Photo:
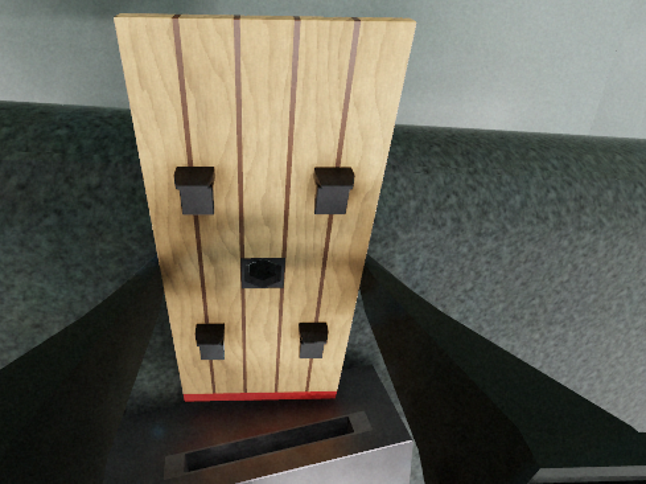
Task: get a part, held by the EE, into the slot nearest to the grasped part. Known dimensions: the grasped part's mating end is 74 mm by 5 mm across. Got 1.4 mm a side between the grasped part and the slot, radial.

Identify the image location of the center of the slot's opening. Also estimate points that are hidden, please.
[270, 443]

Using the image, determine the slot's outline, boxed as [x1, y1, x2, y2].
[183, 416, 354, 473]

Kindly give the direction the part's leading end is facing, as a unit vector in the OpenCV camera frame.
[-0.02, 0.85, 0.52]

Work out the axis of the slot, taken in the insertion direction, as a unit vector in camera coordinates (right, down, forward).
[0.07, 0.94, 0.34]

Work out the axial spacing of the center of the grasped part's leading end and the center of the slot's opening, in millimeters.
5.7

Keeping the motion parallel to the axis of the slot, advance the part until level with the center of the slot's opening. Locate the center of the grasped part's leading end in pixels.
[261, 403]

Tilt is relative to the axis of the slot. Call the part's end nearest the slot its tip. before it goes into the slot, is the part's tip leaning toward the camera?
no

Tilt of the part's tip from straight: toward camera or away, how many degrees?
Away, 12°

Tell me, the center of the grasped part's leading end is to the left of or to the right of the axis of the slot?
Left

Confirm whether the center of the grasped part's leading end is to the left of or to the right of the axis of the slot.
Left

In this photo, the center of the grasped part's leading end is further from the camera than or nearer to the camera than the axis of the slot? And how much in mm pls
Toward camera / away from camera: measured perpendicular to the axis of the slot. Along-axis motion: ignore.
19.7 mm further

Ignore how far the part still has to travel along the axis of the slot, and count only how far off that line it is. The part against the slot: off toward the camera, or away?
away

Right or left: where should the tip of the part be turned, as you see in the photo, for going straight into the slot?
right

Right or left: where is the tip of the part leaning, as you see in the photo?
left

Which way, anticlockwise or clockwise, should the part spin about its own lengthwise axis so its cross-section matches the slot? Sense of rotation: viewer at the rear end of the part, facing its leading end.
Anticlockwise
